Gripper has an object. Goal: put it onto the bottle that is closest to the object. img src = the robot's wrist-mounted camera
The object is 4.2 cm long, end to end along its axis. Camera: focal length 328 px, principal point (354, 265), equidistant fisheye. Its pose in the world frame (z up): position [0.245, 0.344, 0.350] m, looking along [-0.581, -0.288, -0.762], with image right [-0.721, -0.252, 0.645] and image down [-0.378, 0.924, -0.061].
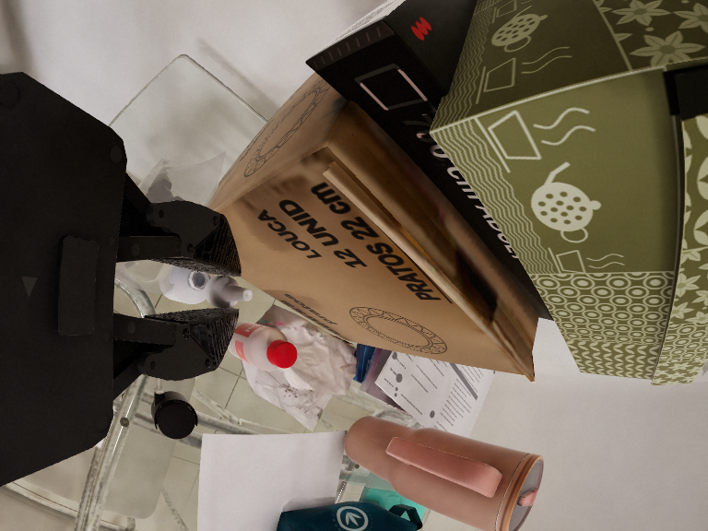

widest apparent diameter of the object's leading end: 32 px
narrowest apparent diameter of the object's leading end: 28 px
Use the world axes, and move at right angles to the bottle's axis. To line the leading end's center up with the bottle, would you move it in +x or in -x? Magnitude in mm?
+x, 5 mm
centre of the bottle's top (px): (201, 279)
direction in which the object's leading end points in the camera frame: [-0.71, 0.02, 0.71]
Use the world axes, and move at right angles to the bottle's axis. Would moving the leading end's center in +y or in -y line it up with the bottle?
-y
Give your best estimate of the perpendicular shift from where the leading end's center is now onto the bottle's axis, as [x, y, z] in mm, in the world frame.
[5.3, -6.9, 0.0]
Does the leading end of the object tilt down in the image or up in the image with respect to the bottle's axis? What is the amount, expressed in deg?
up, 2°
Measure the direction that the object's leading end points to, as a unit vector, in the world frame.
[0.09, 0.00, -1.00]
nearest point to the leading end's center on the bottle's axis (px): (214, 277)
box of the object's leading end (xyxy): [203, 275, 232, 307]
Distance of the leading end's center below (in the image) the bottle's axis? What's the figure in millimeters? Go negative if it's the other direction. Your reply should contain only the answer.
8
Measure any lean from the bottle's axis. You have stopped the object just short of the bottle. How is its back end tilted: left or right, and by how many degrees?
Right, 5°
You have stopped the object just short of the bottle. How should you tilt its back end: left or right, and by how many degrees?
Left, 5°
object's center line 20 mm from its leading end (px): (231, 292)
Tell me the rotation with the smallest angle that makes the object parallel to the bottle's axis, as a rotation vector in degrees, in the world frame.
[0, 5, 0]
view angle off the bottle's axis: 14°
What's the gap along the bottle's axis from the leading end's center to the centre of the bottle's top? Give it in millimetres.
Hard to tell when looking along the axis: about 24 to 49 mm. A side view would settle it.
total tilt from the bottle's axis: 5°
